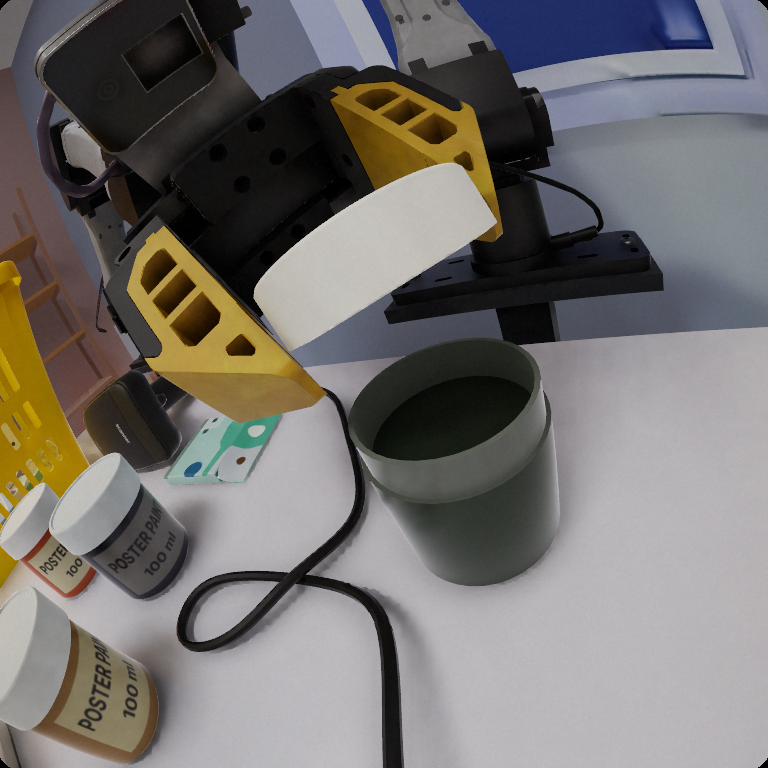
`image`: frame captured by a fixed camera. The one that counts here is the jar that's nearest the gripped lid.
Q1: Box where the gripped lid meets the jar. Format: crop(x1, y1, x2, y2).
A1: crop(250, 200, 670, 620)
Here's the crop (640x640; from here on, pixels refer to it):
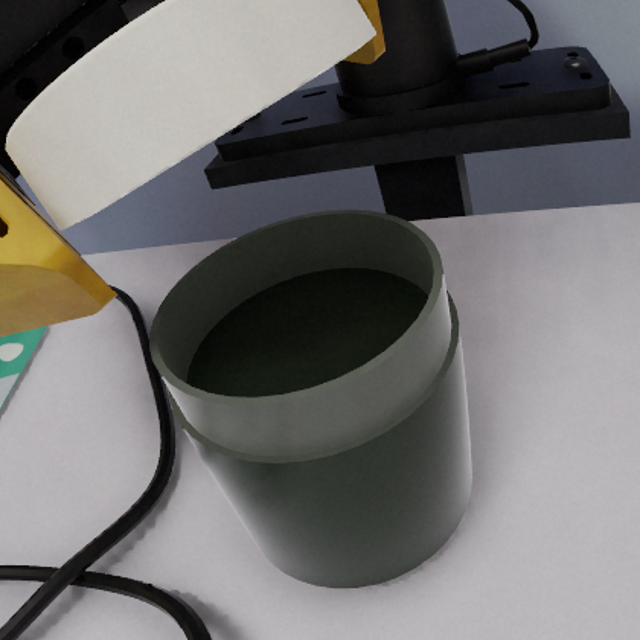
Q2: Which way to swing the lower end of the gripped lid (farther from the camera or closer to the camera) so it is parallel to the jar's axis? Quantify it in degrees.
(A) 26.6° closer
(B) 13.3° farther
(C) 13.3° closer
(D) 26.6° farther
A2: B
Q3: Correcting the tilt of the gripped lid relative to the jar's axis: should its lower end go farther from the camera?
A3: yes
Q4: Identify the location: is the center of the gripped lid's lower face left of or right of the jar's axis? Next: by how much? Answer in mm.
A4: left, 1.7 mm
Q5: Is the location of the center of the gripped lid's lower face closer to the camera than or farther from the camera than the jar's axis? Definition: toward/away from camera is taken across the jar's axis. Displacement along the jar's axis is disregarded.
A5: farther
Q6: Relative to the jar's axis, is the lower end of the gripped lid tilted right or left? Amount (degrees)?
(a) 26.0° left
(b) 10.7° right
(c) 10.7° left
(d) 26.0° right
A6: b
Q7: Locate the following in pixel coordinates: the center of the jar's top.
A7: x=289, y=289
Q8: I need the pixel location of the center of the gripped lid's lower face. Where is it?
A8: x=216, y=128
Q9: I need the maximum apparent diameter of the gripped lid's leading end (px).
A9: 372 px
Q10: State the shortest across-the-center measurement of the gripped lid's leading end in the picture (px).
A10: 16 px
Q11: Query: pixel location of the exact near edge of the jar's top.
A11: x=327, y=391
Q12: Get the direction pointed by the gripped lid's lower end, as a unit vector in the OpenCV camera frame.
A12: [0.54, 0.81, 0.25]
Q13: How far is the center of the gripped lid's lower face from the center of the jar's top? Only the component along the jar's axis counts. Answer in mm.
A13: 26.6 mm
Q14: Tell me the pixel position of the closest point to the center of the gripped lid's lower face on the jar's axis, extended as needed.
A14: x=232, y=136
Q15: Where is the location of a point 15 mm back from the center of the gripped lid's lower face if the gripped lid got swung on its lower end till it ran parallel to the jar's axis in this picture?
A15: x=178, y=35
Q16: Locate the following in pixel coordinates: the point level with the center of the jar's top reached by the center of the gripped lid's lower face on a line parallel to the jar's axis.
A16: x=272, y=273
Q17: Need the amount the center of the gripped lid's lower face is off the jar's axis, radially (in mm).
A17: 6.8 mm
